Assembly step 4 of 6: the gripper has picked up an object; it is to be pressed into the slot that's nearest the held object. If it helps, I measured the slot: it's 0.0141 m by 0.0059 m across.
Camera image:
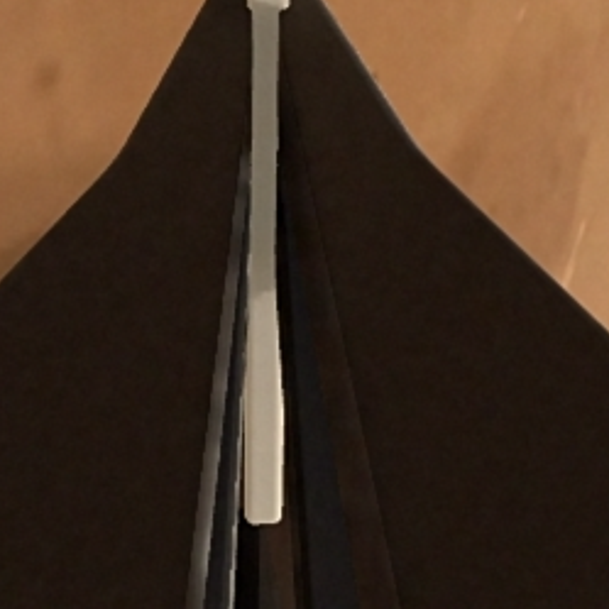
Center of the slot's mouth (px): (244, 567)
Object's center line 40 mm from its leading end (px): (266, 101)
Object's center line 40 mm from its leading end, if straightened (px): (270, 89)
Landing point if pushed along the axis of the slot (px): (259, 594)

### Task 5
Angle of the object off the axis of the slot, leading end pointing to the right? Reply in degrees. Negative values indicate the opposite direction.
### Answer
0

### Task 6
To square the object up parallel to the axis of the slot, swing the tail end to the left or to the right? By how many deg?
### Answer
0°

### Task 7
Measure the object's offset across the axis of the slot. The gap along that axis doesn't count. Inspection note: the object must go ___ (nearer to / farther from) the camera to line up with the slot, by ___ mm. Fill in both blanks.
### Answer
Farther from, 2.9 mm

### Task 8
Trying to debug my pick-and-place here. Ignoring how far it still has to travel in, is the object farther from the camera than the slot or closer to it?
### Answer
Closer

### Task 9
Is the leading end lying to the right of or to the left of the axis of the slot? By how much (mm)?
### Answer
Right, 1.6 mm

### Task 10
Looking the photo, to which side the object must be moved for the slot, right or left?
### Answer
Left

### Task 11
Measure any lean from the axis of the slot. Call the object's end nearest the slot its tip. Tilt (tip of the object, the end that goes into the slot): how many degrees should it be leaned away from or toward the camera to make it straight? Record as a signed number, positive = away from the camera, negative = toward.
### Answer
-3°

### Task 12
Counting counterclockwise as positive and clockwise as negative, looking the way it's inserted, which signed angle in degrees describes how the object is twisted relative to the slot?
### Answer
-10°

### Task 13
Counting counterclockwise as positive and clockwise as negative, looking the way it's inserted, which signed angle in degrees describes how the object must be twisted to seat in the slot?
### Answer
10°
